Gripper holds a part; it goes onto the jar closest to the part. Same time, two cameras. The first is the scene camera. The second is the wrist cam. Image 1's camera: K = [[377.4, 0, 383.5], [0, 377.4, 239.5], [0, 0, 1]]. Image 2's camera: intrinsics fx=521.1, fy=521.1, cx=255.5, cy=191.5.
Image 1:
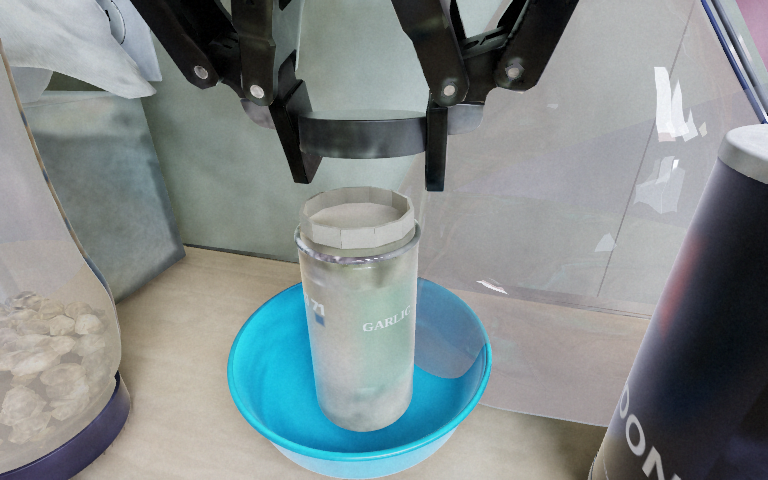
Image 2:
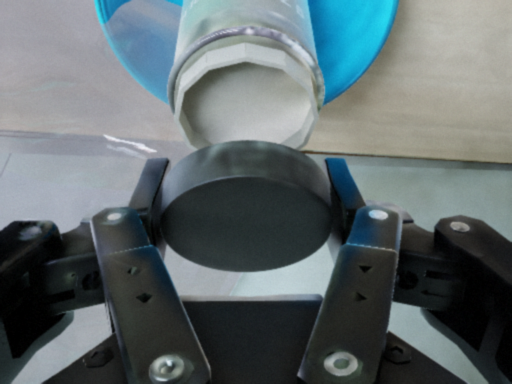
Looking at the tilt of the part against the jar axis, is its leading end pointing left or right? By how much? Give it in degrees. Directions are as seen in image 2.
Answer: 0°
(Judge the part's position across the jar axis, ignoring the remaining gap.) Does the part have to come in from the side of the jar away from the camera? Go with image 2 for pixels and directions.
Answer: Yes
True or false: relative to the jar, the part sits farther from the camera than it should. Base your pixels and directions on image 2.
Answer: True
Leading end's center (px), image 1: (364, 146)
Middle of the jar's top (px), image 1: (357, 205)
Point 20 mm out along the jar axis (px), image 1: (354, 153)
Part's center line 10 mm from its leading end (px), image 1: (364, 120)
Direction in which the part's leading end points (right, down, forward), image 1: [0.00, 0.92, 0.39]
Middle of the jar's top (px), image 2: (246, 119)
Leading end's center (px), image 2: (246, 196)
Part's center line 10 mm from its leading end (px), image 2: (247, 224)
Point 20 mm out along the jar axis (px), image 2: (246, 165)
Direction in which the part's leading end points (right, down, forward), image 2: [-0.03, -0.79, 0.61]
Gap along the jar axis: 1.89 cm
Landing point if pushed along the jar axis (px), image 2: (246, 153)
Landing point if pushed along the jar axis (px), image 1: (366, 192)
